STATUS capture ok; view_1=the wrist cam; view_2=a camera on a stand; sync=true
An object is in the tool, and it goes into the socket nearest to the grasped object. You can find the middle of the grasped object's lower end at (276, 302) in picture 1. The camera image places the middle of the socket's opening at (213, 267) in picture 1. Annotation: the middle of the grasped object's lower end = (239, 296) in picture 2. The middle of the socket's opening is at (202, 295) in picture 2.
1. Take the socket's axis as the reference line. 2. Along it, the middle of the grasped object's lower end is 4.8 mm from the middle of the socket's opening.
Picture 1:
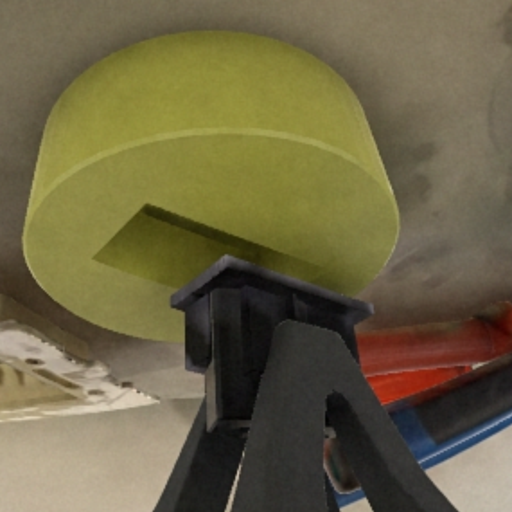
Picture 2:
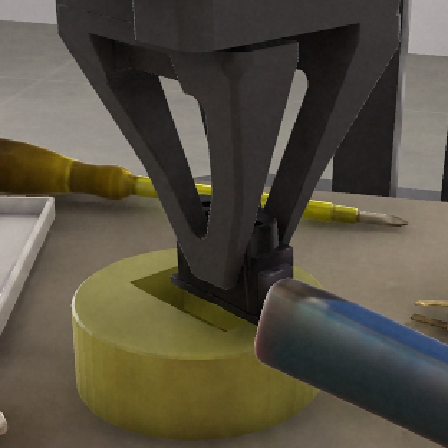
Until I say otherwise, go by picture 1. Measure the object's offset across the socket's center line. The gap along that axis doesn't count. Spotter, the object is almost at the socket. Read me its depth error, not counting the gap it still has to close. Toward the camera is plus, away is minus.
-9 mm
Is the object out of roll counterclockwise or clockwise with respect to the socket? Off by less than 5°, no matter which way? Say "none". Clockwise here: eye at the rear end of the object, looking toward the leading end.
none
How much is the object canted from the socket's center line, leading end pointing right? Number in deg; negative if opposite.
1
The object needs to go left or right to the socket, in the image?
Left
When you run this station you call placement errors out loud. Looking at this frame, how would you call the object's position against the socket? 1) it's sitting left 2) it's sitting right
2
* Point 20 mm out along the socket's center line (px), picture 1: (221, 361)
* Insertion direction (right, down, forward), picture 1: [-0.09, -0.69, 0.72]
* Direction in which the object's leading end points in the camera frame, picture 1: [-0.08, -0.68, 0.72]
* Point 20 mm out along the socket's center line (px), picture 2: (202, 233)
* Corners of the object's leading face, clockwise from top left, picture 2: (168, 283), (217, 266), (311, 308), (263, 330)
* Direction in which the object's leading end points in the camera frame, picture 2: [-0.06, 0.92, 0.39]
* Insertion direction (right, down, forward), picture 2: [-0.07, 0.92, 0.39]
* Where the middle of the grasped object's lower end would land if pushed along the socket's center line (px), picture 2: (238, 310)
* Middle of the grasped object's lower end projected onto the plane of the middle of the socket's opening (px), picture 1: (273, 282)
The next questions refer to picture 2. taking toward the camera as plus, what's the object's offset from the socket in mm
+10 mm
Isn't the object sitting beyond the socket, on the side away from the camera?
No
